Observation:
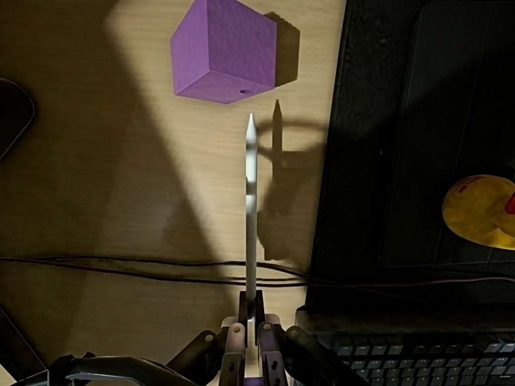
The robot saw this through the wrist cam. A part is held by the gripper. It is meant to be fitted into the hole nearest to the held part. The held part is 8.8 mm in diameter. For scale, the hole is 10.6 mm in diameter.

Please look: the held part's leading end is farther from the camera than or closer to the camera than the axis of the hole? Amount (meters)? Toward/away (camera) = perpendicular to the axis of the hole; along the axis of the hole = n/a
Unclear from this view: somewhere between 0.014 m closer and 0.002 m closer. I'd look again from closer, or from another side.
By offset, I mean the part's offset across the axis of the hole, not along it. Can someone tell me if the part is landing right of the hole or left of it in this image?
It's landing right of it.
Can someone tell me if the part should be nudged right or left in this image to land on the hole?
It should be nudged left.
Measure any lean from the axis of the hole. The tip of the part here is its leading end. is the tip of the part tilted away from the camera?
yes
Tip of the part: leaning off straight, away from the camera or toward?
Away
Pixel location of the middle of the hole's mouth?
(247, 91)
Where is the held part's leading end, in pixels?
(251, 112)
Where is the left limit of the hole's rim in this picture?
(240, 91)
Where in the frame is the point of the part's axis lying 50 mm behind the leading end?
(251, 179)
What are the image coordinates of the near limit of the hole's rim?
(247, 89)
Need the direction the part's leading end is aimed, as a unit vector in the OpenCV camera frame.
[0.01, -0.99, -0.17]
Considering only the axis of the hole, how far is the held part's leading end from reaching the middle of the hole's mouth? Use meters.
0.016 m
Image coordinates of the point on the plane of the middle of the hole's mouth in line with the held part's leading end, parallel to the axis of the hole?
(252, 89)
